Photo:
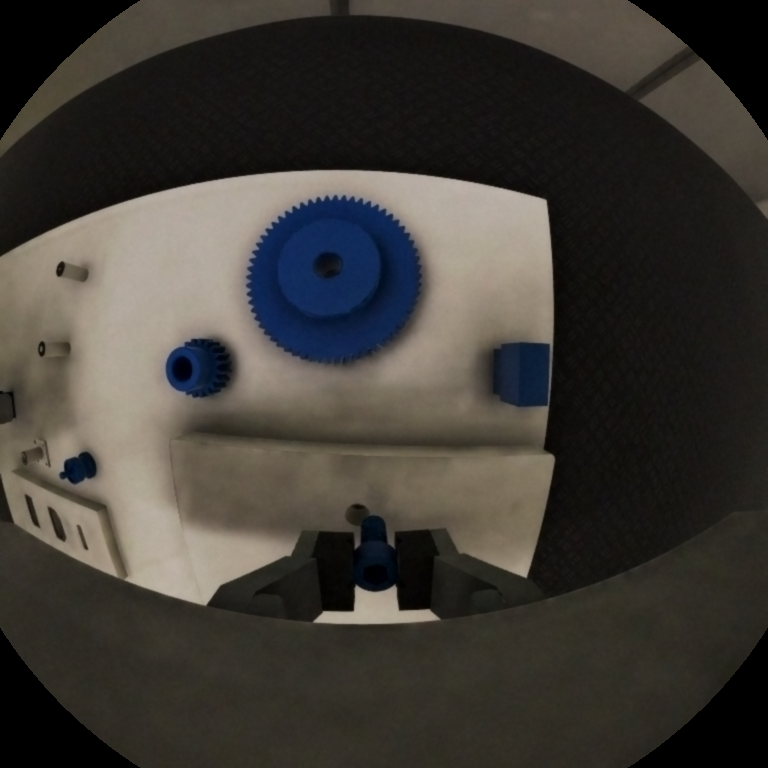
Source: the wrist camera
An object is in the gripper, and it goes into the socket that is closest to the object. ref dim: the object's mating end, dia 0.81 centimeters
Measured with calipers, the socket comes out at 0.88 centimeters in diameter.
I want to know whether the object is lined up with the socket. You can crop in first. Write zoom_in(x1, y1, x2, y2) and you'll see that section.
zoom_in(320, 490, 440, 610)
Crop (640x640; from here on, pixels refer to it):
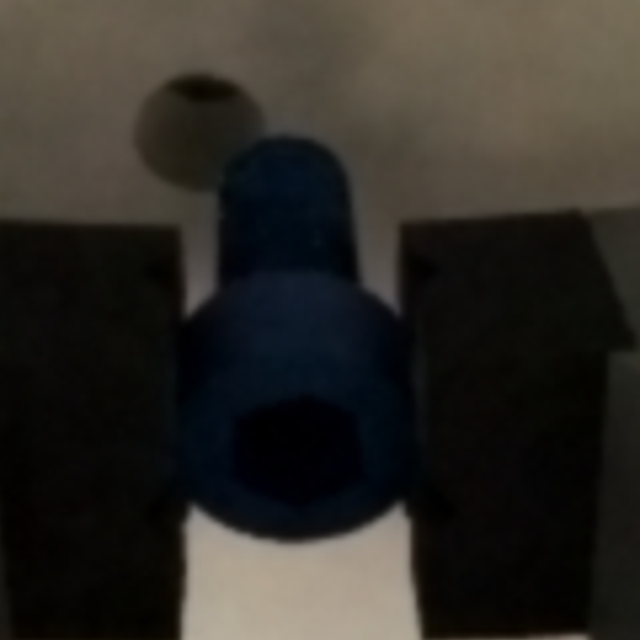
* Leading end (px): (283, 187)
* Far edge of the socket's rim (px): (200, 190)
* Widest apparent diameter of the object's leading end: 132 px
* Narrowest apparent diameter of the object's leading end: 110 px
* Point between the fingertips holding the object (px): (291, 318)
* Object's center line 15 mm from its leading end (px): (290, 315)
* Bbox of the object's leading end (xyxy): [217, 130, 349, 241]
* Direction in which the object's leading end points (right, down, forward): [-0.05, -0.06, 1.00]
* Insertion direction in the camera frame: [-0.05, -0.08, 1.00]
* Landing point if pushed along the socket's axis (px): (281, 127)
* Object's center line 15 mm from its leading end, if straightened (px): (289, 319)
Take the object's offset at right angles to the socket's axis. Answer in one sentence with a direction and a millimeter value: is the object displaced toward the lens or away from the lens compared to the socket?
It is displaced 0.7 mm toward the lens.
